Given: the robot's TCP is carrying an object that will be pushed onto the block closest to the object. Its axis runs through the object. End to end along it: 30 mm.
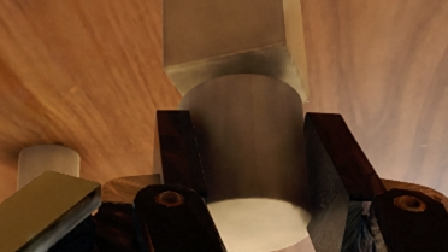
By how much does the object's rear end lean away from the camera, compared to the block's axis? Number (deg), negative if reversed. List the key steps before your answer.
If it were straight, the object would be seen about 62° from end-on
It's seen about 57° from end-on
Its rear end leans 62 - 57 = 5° nearer to the camera, so its leading end points further from the camera
=> -5

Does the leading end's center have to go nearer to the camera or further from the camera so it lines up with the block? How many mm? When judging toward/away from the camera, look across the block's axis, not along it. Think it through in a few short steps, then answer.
Leading end at (239,109), block at (239,87)
Gap along the axis ≈ 7.9 mm
Pushed straight on, it lands at (237,79)
Its miss has a component of 8.0 px nearer to the camera
Scale that way ≈ 2.09 px/mm
Offset = 8.0 / 2.09 = 3.8 mm
=> further, 3.8 mm

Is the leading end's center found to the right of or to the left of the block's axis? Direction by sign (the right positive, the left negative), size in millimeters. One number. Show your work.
Leading end at (239,109), block at (239,87)
Gap along the axis ≈ 7.9 mm
Pushed straight on, it lands at (237,79)
Its miss has a component of 1.2 px to the left
Scale that way ≈ 4.29 px/mm
Offset = 1.2 / 4.29 = 0.3 mm
=> -0.3
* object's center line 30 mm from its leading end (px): (246,227)
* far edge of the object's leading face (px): (241,141)
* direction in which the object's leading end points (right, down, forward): [0.03, -0.87, 0.50]
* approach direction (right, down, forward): [0.01, -0.91, 0.41]
